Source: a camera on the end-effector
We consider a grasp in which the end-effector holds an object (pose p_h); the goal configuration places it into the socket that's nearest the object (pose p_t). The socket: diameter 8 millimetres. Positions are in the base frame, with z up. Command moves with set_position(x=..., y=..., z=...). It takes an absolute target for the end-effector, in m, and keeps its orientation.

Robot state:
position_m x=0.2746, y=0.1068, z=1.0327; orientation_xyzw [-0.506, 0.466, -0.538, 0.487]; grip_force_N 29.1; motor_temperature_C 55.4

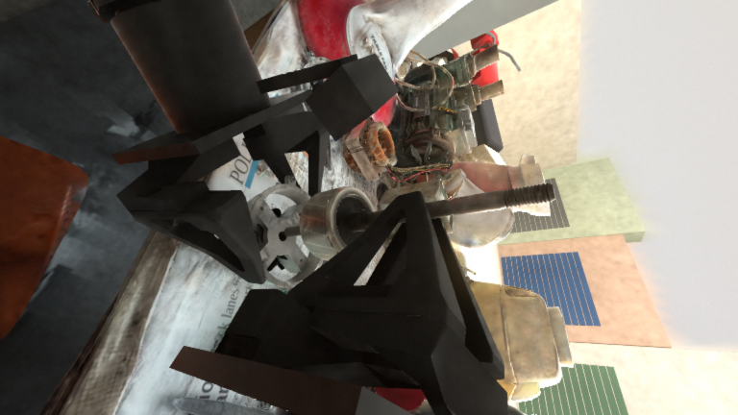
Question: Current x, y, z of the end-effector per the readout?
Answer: x=0.2746, y=0.1068, z=1.0327
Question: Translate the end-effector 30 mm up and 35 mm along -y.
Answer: set_position(x=0.2746, y=0.0718, z=1.0627)
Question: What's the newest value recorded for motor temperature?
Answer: 55.4 C
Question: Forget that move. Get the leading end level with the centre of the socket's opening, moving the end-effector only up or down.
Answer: set_position(x=0.2746, y=0.1068, z=1.0211)
